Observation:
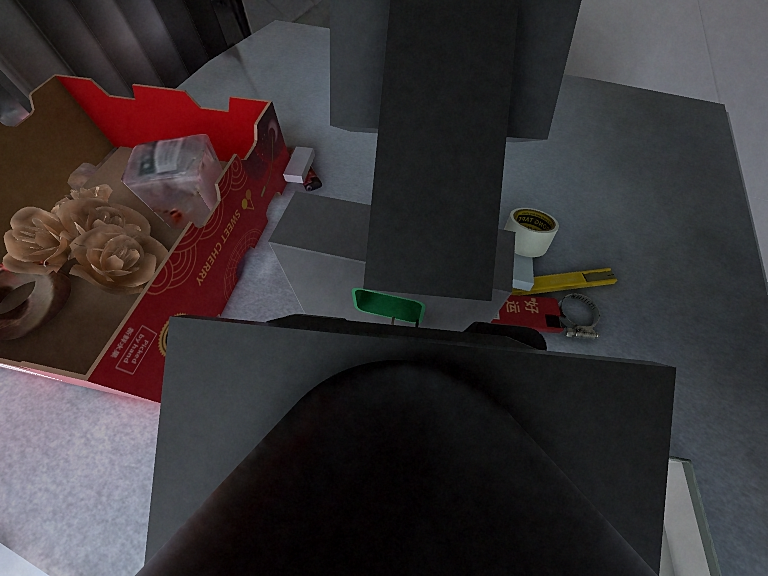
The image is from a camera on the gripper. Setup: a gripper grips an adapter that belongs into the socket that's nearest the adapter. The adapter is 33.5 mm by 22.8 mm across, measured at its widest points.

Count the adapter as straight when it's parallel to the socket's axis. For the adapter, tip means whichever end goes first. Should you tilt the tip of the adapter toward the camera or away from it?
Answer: away
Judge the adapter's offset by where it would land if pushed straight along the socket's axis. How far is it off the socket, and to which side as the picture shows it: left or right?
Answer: 11.0 mm to the right
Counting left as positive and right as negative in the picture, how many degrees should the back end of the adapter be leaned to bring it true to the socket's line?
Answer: 7°
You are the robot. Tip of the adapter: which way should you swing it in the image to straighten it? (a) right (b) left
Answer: a
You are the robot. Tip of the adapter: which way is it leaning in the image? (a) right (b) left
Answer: b
